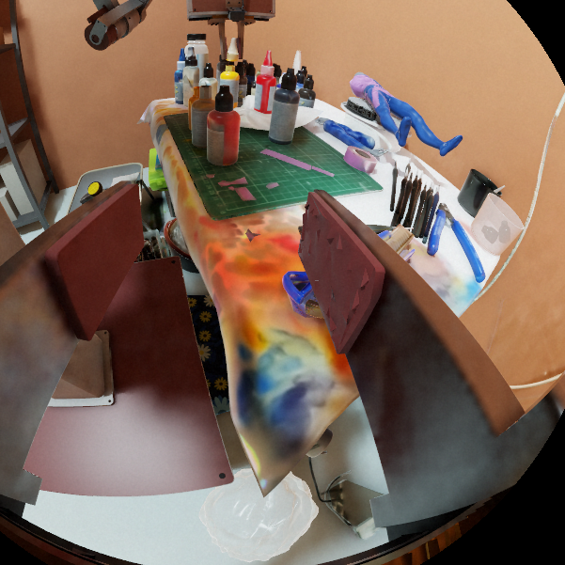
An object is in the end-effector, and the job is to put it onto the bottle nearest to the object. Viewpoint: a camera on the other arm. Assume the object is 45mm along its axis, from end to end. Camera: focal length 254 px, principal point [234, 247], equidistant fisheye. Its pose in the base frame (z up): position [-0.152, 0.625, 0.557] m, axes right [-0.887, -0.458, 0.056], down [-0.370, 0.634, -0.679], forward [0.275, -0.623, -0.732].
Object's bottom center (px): [232, 60]
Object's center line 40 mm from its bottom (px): [233, 40]
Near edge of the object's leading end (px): [231, 61]
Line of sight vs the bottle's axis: 83.8°
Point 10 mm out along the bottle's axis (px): [230, 60]
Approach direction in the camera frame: [-0.06, 0.68, 0.73]
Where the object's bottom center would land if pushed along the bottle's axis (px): [231, 65]

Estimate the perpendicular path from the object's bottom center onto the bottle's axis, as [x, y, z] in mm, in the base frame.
[-2.1, 9.1, 0.0]

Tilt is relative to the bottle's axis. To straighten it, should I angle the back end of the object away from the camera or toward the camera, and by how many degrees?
Away from the camera, 9.2 degrees

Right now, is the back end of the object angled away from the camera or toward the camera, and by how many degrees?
Toward the camera, 9.2 degrees

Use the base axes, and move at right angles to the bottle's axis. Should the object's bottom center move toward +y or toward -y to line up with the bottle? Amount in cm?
Unclear from this view: somewhere between 0.60 cm +y and 2.30 cm +y. I'd look again from closer, or from another side.

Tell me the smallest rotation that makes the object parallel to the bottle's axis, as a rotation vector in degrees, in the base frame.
[7, 6, 0]
